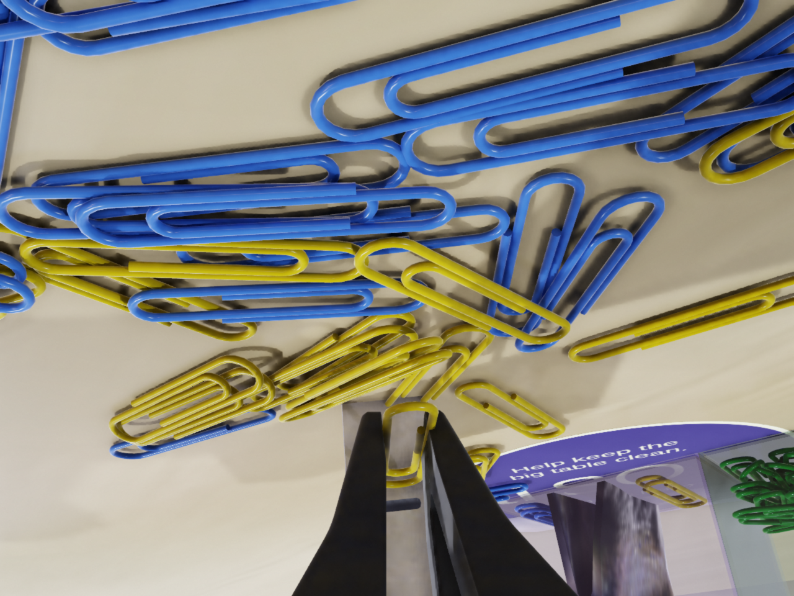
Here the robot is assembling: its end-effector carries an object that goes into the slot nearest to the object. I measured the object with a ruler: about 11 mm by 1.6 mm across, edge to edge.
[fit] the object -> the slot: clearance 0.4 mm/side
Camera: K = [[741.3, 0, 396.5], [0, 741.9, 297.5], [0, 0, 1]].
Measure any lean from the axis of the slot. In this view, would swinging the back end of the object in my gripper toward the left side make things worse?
No
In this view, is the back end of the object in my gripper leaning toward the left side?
No
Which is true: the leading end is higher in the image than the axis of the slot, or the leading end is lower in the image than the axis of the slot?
higher
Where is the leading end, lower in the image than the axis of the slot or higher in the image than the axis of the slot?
higher
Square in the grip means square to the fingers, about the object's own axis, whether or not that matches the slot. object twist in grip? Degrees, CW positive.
-2°
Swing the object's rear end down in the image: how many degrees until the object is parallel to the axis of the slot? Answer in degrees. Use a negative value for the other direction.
0
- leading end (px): (397, 485)
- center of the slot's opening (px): (394, 505)
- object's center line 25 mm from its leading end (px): (401, 451)
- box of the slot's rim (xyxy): [367, 497, 421, 513]
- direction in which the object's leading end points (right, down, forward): [-0.03, 0.48, 0.88]
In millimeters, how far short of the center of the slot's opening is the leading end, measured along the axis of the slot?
Hard to tell when looking along the axis: roughly 0 to 6 mm. A side view would help.
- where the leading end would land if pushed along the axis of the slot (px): (397, 486)
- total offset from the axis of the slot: 4.3 mm
